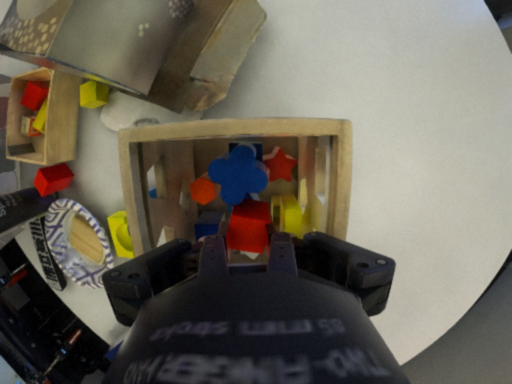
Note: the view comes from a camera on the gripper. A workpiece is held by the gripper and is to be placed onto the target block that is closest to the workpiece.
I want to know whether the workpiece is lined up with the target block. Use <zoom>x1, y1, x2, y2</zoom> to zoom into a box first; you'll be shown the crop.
<zoom>200, 140, 310, 250</zoom>
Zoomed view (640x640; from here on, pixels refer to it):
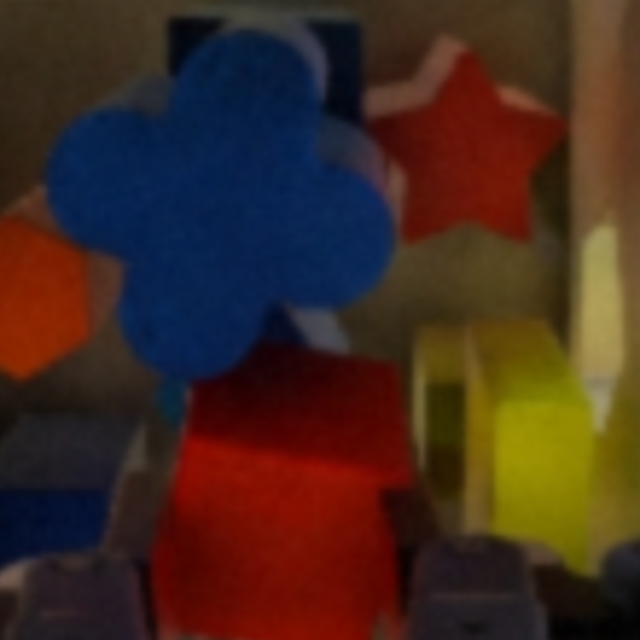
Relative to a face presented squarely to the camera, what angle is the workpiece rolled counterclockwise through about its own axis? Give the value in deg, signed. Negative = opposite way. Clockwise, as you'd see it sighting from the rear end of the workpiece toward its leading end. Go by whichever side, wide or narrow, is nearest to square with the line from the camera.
-12
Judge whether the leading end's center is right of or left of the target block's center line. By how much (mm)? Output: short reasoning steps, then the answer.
Leading end at [281, 436], target block at [251, 404]
Gap along the axis ≈ 29.9 mm
Pushed straight on, it lands at [290, 377]
Its miss has a component of 33.0 px right
Scale that way ≈ 5.88 px/mm
Offset = 33.0 / 5.88 = 5.6 mm
Answer: Right, 5.6 mm
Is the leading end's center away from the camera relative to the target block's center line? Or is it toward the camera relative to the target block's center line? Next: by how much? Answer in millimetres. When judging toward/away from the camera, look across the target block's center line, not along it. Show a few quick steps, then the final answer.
Leading end at [281, 436], target block at [251, 404]
Gap along the axis ≈ 29.9 mm
Pushed straight on, it lands at [290, 377]
Its miss has a component of 33.5 px toward the camera
Scale that way ≈ 5.59 px/mm
Offset = 33.5 / 5.59 = 6.0 mm
Answer: Toward, 6.0 mm
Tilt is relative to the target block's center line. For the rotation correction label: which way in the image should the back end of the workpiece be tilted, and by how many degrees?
Left, 5°
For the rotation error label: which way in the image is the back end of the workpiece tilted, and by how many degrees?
Right, 5°
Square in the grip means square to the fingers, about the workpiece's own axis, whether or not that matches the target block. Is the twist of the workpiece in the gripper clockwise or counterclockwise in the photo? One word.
clockwise
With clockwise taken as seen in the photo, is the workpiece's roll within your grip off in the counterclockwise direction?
No
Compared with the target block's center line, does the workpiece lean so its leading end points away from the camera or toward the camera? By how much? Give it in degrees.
Toward, 6°
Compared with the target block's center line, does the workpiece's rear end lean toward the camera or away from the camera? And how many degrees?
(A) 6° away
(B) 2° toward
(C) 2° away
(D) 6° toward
A
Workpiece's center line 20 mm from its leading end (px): [283, 501]
